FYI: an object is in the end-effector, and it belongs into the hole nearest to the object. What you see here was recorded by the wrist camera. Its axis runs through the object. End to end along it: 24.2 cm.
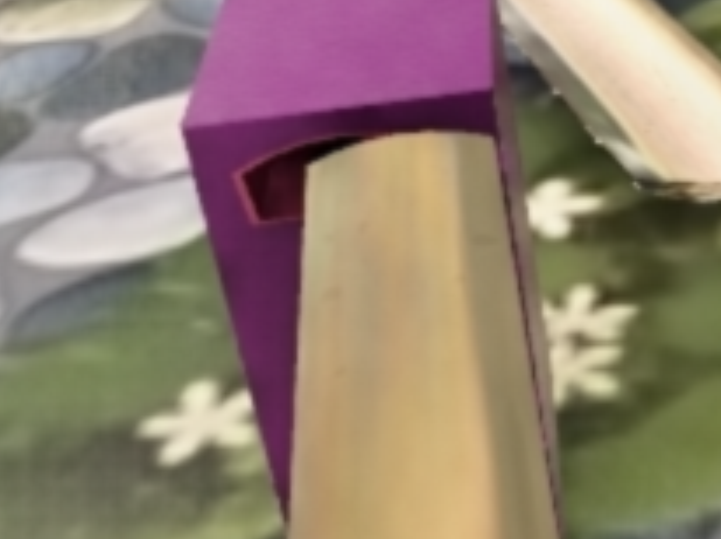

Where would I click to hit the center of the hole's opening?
[347, 173]
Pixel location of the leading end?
[402, 159]
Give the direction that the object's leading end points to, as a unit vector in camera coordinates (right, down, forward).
[-0.10, -0.49, 0.86]
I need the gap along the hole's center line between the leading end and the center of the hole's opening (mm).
5 mm
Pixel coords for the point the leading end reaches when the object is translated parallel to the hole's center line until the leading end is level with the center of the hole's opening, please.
[403, 138]
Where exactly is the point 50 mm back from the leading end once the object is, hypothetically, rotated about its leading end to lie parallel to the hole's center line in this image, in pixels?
[383, 417]
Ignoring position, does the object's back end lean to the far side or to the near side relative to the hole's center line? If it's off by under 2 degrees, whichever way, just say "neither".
neither
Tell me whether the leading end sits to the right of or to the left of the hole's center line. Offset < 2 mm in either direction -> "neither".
Right
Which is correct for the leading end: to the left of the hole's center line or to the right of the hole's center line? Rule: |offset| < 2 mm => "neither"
Right
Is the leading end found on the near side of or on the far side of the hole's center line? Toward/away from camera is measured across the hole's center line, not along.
Near side
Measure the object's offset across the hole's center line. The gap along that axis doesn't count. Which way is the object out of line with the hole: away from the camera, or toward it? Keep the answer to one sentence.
It is out of line toward the camera.
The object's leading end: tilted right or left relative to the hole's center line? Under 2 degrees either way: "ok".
Left
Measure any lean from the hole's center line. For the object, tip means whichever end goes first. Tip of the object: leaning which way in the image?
Left
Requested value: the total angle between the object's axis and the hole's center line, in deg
3 degrees
